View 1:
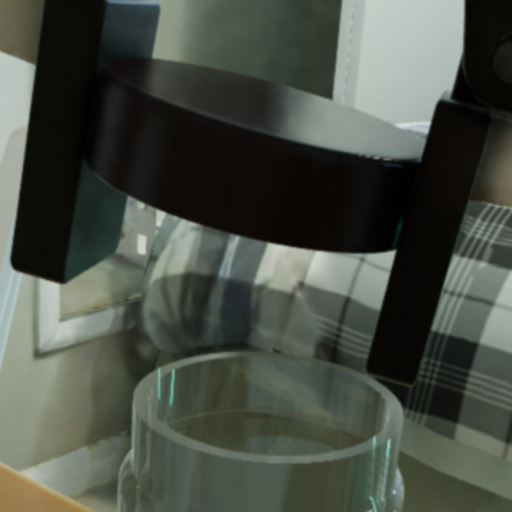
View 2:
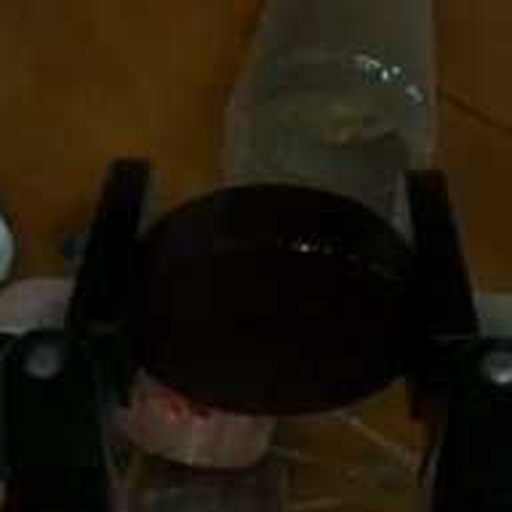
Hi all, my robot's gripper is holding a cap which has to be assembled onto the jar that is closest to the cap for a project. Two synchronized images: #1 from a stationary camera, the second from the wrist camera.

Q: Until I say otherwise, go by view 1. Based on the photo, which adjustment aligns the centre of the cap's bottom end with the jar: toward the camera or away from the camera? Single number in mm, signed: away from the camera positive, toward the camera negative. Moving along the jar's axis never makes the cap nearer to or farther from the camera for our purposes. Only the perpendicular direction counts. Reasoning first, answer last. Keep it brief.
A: View 1: leading end at x=256, y=194, jar at x=272, y=400
View 2: leading end at x=273, y=284, jar at x=324, y=176
Let g be the gap along the axis, d the offset away from view 1's camera, and s the offset to the right in view 1
s ≈ -4.4 mm
In view 1 it looks 27.8 mm out along the axis: 0.91 g + 0.41 d + 0.01 s = 27.8
In view 2 it looks 18.2 mm out along the axis: 0.67 g - 0.72 d - 0.18 s = 18.2
Solving: g = 29.2 mm, d = 3.0 mm
Answer: -3.0

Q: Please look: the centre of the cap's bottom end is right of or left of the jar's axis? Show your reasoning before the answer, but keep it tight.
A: Leading end at x=256, y=194, jar at x=272, y=400
Gap along the axis ≈ 29.2 mm
Pushed straight on, it lands at x=242, y=390
Its miss has a component of 30.7 px left
Scale that way ≈ 6.98 px/mm
Offset = 30.7 / 6.98 = 4.4 mm
Answer: Left

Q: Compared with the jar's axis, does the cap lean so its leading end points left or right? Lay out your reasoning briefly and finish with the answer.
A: Leading end at x=256, y=194
10 mm back along its center line: x=272, y=121
If it were straight, that would be at x=261, y=119
The difference has a component of 10.6 px right
At about 7.76 px/mm, that's 10.6 / 7.76 = 1.4 mm
Its back end leans asin(1.4 / 10) = 8° that way, so its leading end points left
Answer: Left

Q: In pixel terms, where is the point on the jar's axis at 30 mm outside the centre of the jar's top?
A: x=289, y=196

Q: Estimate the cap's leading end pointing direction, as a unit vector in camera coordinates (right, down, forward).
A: [-0.28, 0.89, 0.37]

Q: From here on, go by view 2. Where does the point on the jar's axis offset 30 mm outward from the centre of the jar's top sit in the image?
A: x=303, y=300

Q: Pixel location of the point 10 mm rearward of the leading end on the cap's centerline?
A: x=272, y=334

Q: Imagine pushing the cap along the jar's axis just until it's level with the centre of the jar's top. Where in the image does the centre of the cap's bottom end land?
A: x=298, y=165
